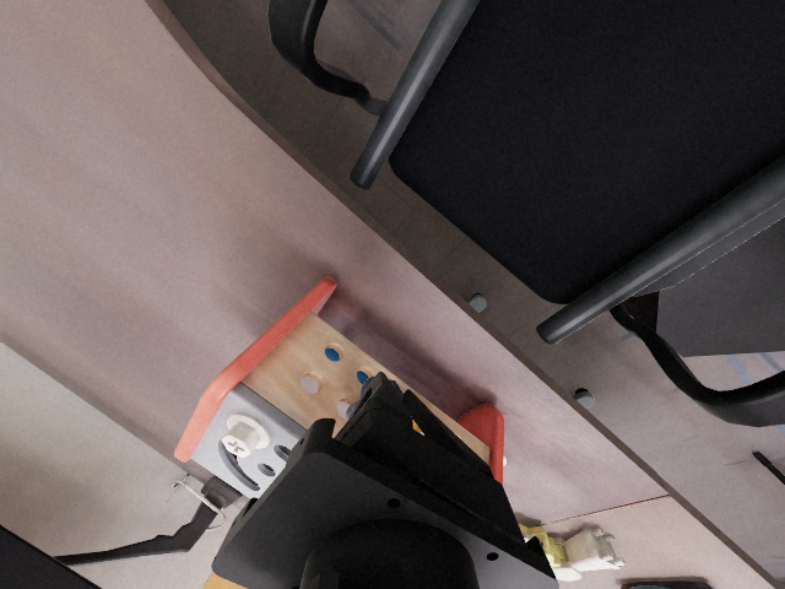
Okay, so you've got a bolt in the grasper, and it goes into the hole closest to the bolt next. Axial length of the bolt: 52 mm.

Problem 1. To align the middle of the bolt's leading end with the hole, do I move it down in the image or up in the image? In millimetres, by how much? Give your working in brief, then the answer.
Leading end at [353, 415], hole at [347, 408]
Gap along the axis ≈ 0.6 mm
Pushed straight in, it lands at [353, 415]
Its miss has a component of 5.3 px down in the image
Scale that way ≈ 1.32 px/mm
Offset = 5.3 / 1.32 = 4.0 mm
=> up, 4.0 mm

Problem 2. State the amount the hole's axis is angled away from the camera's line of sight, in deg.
29°

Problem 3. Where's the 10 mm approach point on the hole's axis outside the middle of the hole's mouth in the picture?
[352, 404]

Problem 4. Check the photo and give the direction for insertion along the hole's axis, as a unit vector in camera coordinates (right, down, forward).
[-0.52, 0.58, 0.63]

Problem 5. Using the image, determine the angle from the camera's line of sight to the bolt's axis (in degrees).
30°
